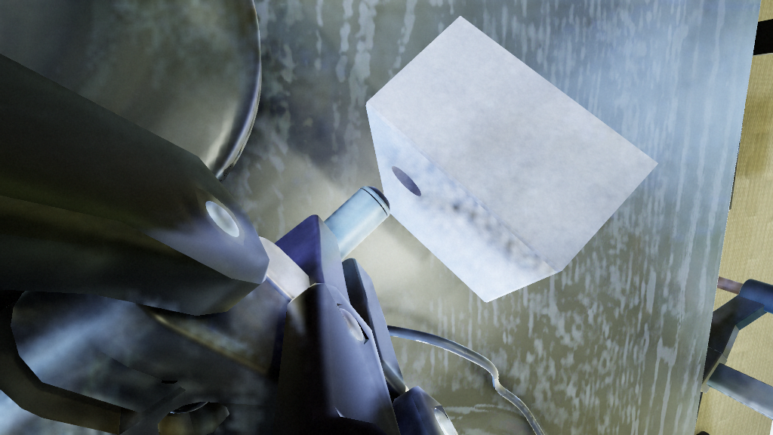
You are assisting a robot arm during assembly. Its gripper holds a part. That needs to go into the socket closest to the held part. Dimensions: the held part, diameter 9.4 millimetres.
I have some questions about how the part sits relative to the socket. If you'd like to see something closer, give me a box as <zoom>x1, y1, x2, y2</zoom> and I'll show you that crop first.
<zoom>310, 140, 440, 270</zoom>
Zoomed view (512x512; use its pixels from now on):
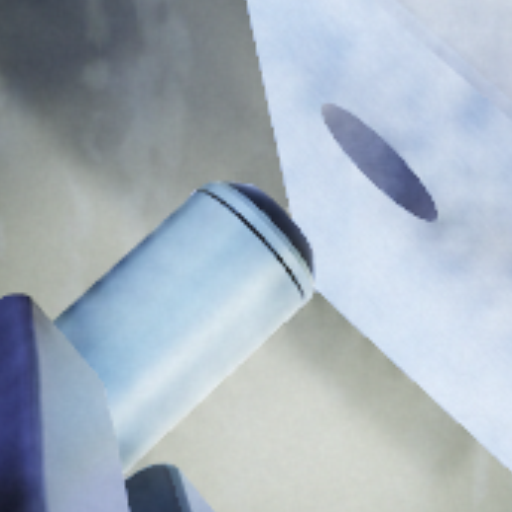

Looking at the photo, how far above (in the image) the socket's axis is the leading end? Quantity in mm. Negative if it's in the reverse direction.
+1.7

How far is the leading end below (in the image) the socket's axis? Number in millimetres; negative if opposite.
-1.7

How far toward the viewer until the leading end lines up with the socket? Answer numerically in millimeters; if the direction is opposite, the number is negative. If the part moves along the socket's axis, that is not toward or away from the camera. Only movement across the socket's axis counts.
-4.3

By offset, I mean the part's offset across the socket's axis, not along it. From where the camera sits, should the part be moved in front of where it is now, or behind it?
behind

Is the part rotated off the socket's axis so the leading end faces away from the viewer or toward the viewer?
Away

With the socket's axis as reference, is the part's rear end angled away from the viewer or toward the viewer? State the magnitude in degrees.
3° toward

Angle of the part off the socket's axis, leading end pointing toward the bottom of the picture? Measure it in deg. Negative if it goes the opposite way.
+1
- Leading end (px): (283, 217)
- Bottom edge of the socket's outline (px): (435, 220)
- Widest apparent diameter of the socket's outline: 162 px
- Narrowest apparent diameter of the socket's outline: 39 px
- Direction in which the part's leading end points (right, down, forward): [0.71, -0.67, 0.21]
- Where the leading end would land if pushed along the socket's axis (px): (371, 131)
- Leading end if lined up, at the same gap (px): (294, 245)
